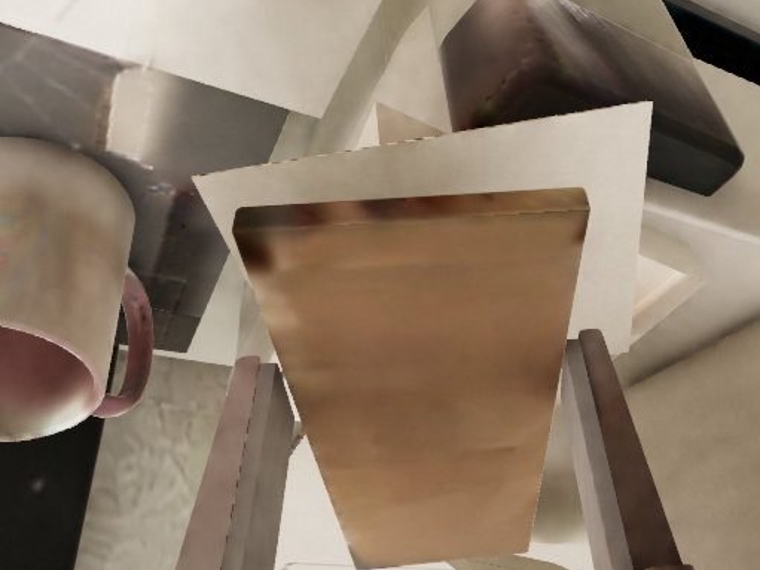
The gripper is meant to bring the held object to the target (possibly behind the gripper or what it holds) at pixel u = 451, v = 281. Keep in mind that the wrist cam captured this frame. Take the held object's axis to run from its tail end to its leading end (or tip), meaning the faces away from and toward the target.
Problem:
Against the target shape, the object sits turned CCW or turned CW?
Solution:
CW
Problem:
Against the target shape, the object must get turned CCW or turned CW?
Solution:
CCW
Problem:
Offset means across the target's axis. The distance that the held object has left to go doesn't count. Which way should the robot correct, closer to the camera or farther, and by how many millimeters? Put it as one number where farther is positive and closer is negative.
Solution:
+6 mm
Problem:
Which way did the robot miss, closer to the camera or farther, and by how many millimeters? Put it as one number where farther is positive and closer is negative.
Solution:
-6 mm
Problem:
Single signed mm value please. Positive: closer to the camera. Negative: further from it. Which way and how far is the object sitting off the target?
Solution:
6
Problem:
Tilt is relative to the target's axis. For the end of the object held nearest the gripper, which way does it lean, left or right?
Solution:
left
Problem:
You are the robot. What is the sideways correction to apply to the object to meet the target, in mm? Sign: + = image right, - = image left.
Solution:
+8 mm
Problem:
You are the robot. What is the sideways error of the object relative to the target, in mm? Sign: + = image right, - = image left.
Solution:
-8 mm
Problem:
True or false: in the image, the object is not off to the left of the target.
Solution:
False
